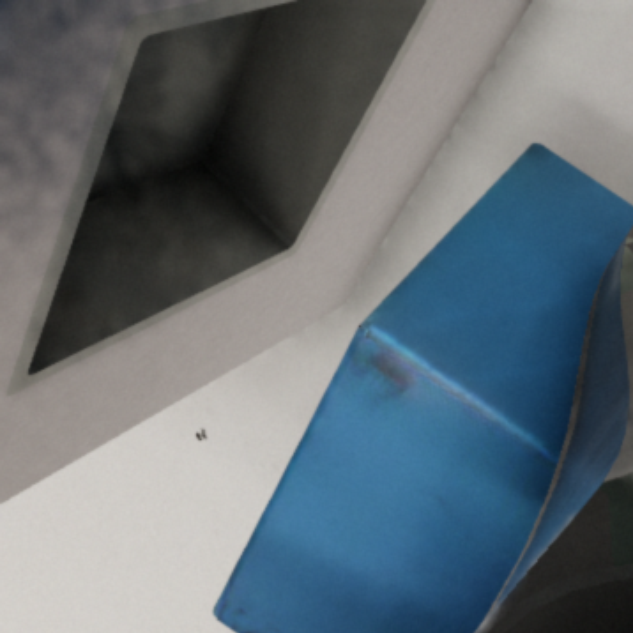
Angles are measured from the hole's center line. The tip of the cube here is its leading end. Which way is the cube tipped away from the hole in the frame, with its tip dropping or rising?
dropping
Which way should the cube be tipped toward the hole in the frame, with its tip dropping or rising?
rising
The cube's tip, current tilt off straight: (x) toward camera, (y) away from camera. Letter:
x
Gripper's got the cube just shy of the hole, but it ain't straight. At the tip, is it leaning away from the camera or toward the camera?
Toward
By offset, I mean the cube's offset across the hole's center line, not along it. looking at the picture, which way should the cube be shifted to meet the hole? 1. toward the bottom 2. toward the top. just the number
2
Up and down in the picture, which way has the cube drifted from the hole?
Down
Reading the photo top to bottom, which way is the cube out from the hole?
Toward the bottom
